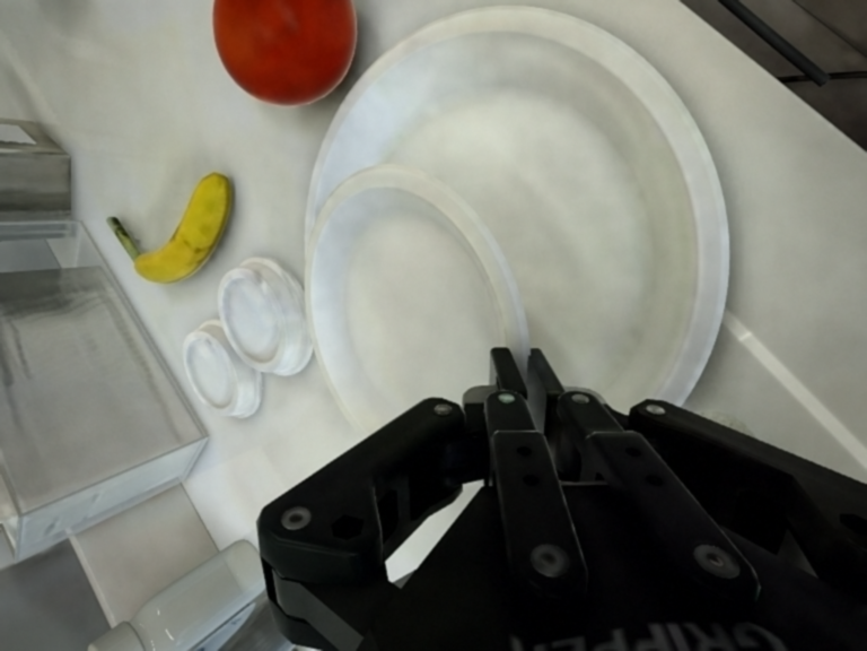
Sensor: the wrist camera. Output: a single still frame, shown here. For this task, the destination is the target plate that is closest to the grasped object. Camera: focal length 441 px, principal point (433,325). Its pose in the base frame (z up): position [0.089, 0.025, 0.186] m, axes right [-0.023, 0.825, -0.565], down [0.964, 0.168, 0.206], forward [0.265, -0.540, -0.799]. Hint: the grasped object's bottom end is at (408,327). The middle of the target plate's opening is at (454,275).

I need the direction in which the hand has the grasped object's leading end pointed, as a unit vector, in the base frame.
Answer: [-0.05, 0.15, -0.99]
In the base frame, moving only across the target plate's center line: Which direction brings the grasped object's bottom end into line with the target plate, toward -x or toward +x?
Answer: -x
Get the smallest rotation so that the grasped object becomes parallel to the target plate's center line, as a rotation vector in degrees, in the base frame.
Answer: [-8, -3, 0]
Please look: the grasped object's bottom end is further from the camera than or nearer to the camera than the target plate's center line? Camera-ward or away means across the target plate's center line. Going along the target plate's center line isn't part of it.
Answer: further
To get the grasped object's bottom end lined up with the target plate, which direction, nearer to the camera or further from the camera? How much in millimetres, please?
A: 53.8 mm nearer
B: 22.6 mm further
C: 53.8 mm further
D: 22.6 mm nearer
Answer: D
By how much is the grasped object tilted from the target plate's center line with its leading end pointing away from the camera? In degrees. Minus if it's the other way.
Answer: -9
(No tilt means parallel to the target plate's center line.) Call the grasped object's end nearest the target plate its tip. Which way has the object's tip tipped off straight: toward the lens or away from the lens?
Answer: Toward the lens, by 9°.
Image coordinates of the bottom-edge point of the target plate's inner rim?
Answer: (510,472)
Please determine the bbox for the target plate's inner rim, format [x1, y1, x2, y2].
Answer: [314, 34, 694, 471]
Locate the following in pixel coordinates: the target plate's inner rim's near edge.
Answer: (690,200)
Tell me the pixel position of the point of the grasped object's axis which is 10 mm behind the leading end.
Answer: (393,332)
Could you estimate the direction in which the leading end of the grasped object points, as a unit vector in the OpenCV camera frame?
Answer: [0.68, -0.23, 0.70]
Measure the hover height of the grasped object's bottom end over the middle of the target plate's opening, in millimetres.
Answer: 18.5 mm
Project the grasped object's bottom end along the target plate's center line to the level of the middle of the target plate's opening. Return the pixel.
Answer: (429,320)
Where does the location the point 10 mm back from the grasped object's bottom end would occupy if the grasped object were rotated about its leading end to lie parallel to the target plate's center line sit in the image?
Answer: (395,332)
